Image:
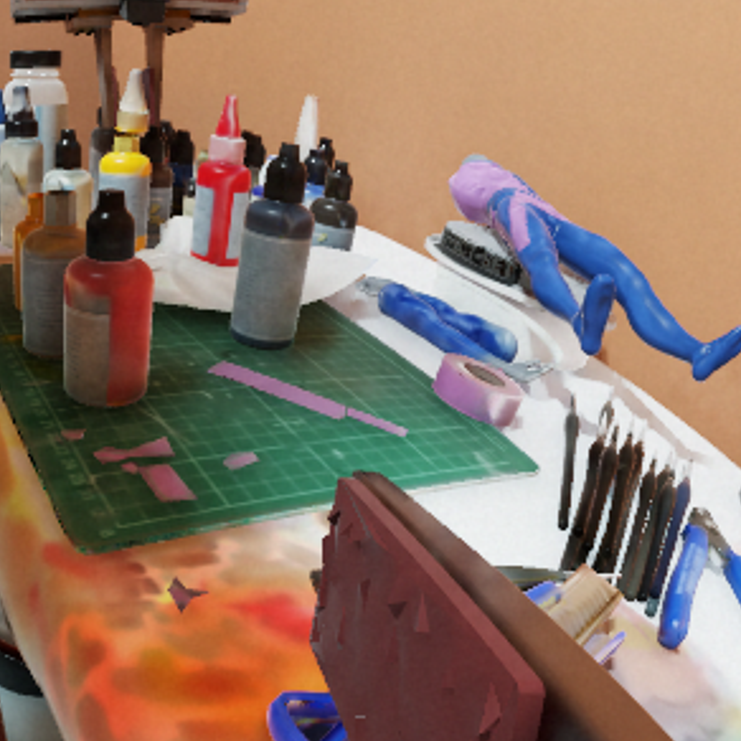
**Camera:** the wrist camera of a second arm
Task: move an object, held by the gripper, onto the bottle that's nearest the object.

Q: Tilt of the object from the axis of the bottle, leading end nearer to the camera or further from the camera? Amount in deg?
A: 9° further
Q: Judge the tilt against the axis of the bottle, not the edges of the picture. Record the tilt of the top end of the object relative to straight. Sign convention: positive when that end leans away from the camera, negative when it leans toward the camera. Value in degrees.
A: -9°
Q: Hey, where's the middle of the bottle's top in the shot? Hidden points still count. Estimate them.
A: [127, 136]
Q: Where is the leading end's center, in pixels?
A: [130, 129]
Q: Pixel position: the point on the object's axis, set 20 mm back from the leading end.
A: [133, 103]
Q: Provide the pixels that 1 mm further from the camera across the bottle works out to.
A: 0.1
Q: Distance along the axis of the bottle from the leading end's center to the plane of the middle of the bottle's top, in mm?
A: 5 mm
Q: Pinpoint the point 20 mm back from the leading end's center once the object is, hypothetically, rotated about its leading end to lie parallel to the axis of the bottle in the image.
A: [132, 102]
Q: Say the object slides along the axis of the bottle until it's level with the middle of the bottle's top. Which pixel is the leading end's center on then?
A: [130, 135]
